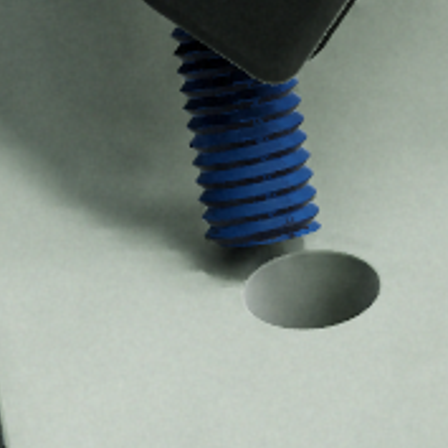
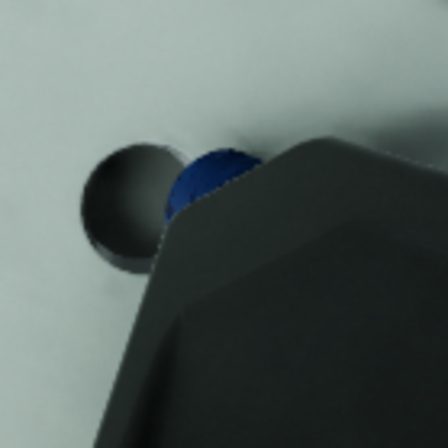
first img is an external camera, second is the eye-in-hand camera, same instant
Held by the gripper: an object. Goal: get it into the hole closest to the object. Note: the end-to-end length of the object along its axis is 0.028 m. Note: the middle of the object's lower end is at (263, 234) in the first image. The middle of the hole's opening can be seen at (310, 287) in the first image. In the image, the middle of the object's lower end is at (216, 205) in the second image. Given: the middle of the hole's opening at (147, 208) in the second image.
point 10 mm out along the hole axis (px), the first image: (295, 164)
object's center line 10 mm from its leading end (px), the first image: (239, 91)
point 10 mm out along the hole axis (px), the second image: (155, 216)
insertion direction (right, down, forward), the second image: [-0.17, 0.09, 0.98]
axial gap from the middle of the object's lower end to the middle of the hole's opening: 2.3 mm
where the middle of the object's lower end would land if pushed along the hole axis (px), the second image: (213, 203)
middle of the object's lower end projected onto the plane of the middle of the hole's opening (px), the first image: (267, 261)
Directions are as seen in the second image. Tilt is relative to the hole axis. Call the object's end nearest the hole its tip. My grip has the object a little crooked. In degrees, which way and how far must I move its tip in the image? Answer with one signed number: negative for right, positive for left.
-22°
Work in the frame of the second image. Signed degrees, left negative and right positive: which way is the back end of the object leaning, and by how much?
+22°
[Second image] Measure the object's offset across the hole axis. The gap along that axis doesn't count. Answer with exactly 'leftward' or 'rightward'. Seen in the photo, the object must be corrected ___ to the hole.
leftward
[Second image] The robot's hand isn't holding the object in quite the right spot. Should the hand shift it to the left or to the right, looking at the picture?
It should shift it to the left.
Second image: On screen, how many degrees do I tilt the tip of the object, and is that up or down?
11°, down
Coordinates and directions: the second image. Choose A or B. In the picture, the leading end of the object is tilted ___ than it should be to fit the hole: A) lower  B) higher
B
